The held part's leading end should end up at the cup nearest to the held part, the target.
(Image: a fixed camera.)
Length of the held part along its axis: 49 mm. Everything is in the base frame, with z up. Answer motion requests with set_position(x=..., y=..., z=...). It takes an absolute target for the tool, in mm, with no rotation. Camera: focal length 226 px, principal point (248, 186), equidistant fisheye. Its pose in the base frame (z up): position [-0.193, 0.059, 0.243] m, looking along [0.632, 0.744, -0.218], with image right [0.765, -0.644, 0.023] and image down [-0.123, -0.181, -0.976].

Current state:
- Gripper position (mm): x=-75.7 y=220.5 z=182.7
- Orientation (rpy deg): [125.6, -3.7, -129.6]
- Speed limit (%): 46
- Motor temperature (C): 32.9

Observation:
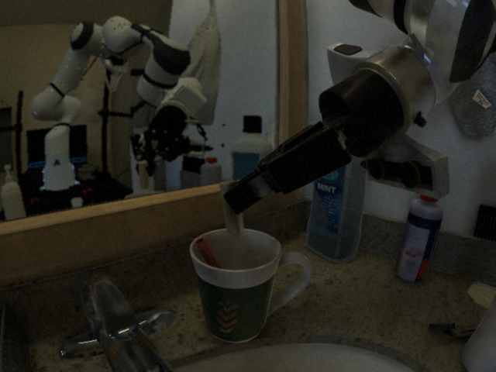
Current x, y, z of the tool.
x=-75.7 y=220.5 z=182.7
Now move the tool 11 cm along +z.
set_position(x=-75.7, y=220.5, z=292.7)
